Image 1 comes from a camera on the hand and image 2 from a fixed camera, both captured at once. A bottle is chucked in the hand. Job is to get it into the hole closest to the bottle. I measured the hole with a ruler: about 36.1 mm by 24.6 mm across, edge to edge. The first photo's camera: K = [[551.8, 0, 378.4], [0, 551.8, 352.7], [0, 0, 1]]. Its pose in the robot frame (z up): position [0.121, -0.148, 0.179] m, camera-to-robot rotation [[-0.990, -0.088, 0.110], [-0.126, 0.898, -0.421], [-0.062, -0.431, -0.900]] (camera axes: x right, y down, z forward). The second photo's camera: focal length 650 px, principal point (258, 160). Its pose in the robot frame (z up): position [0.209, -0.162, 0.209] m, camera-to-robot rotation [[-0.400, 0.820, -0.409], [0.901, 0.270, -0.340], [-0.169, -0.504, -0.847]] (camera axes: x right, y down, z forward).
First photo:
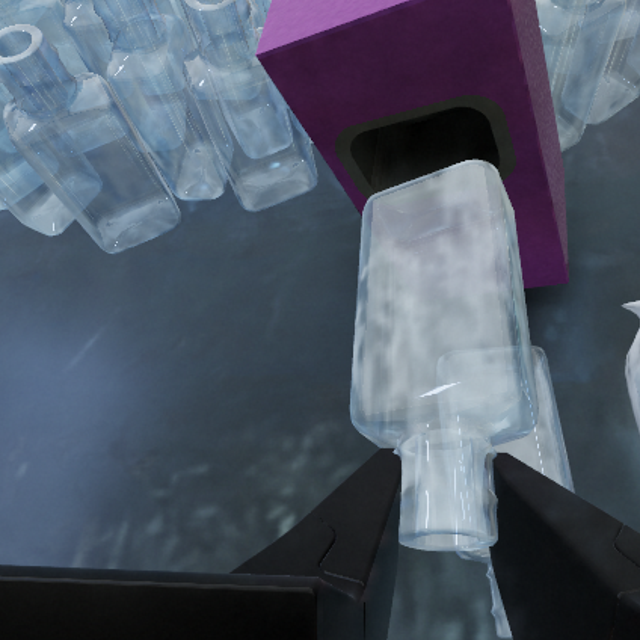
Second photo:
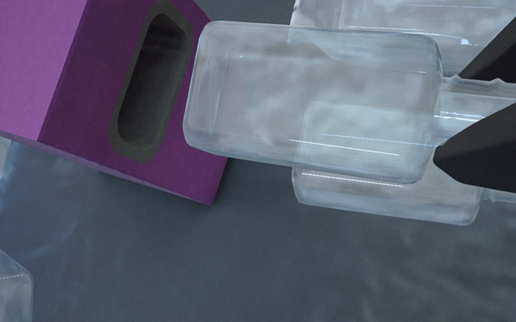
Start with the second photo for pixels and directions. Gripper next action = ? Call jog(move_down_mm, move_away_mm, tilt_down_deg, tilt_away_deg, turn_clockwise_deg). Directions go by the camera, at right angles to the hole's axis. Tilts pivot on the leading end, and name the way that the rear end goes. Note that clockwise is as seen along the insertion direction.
jog(2.2, -4.2, 6, 2, 4)
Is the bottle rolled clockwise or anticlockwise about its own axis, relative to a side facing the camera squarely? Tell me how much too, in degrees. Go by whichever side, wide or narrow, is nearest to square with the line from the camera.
clockwise, 11°
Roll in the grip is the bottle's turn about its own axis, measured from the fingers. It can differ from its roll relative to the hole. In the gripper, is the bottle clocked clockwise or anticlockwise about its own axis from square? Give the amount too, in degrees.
anticlockwise, 27°
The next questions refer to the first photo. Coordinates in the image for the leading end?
(437, 205)
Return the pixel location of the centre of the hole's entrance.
(424, 156)
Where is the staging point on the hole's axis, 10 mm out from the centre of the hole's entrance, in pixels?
(421, 187)
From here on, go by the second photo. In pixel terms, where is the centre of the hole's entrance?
(154, 83)
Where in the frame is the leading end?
(206, 88)
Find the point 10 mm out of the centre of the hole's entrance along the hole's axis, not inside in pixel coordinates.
(186, 91)
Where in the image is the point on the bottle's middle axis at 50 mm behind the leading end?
(386, 108)
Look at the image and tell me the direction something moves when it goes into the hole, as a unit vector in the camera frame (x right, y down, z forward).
[-0.91, -0.25, 0.33]
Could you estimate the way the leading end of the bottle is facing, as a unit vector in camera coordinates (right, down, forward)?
[-0.92, -0.14, 0.37]
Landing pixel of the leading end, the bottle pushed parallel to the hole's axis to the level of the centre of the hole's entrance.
(163, 77)
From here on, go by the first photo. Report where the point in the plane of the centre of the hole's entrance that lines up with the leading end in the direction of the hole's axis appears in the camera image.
(440, 164)
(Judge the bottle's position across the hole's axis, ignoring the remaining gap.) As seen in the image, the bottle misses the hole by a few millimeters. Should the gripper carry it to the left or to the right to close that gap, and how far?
To the left, 4.1 mm
